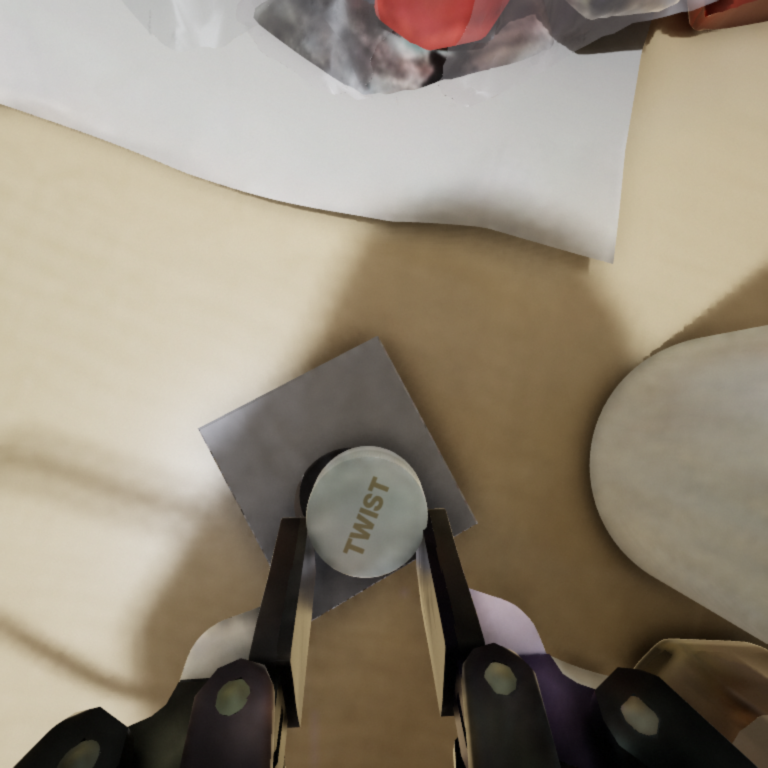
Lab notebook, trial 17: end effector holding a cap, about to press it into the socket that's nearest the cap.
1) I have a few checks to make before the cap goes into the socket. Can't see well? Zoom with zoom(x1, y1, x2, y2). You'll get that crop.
zoom(210, 360, 440, 590)
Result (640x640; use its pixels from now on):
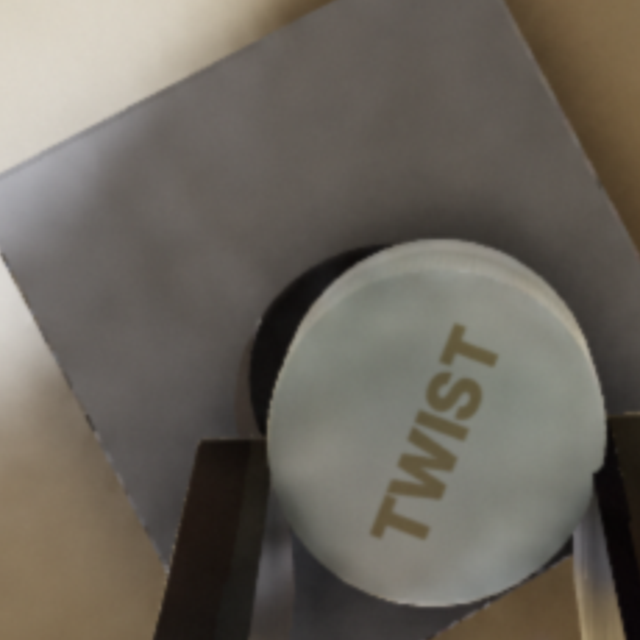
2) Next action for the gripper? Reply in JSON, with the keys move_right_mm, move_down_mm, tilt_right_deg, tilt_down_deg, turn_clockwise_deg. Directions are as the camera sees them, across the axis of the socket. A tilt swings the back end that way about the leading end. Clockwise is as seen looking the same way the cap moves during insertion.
{"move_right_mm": -4.9, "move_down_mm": 1.3, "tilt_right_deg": 3, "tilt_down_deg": 1, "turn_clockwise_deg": 0}
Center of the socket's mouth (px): (392, 396)
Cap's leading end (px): (438, 388)
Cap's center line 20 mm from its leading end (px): (434, 434)
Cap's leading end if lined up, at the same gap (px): (392, 401)
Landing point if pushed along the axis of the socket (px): (437, 384)
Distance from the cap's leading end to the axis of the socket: 5 mm
